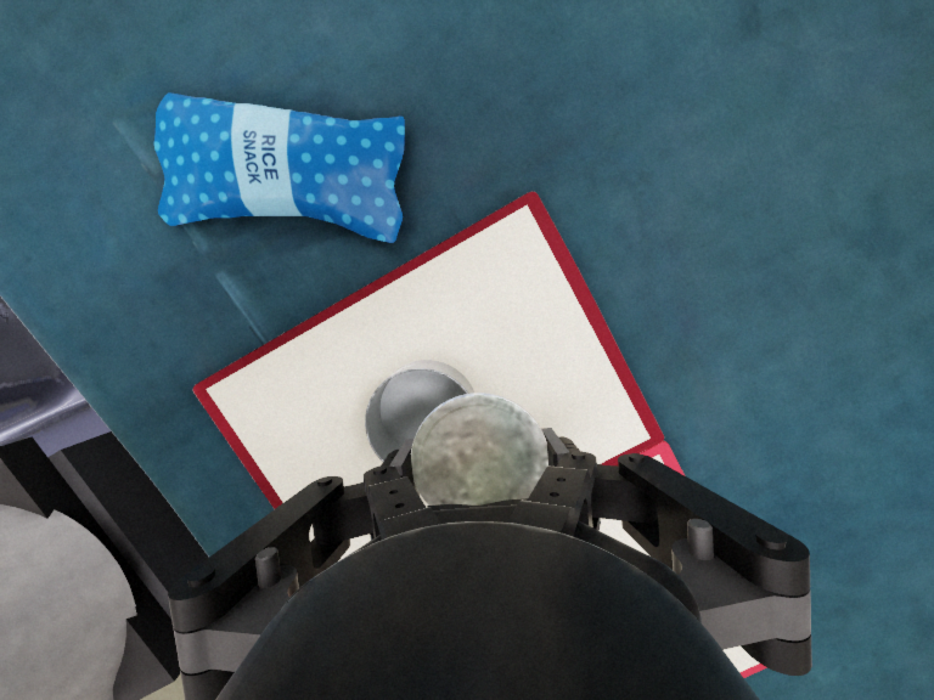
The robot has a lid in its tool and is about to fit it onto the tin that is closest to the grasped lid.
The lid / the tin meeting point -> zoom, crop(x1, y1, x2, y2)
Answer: crop(260, 250, 680, 670)
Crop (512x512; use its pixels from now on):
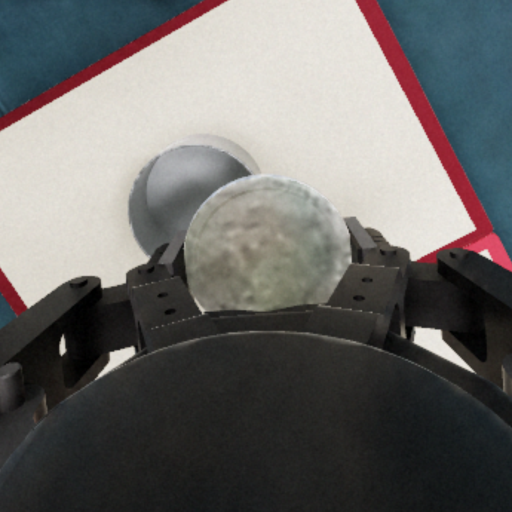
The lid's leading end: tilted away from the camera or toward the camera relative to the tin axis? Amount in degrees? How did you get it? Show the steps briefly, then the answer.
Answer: If it were straight, the lid would be seen about 25° from end-on
It's seen about 23° from end-on
Its tail end leans 25 - 23 = 2° toward the camera, so its leading end points away from the camera
So: Away, 2 deg
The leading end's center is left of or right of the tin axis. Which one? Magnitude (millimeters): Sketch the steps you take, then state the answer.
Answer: Leading end at (267, 255), tin at (196, 212)
Gap along the axis ≈ 27.2 mm
Pushed straight on, it lands at (266, 226)
Its miss has a component of 70.9 px right
Scale that way ≈ 2.44 px/mm
Offset = 70.9 / 2.44 = 29.1 mm
So: Right, 29.1 mm
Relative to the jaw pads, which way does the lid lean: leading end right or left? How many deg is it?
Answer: Hard to tell from this view: probably between 27 deg left and 8 deg right. I'd look again from closer, or from another side.
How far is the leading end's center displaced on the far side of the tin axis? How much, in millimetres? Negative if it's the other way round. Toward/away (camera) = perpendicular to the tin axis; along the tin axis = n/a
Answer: 0.9
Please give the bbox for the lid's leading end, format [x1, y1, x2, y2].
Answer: [184, 174, 351, 334]
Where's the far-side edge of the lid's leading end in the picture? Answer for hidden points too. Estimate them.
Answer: (253, 333)
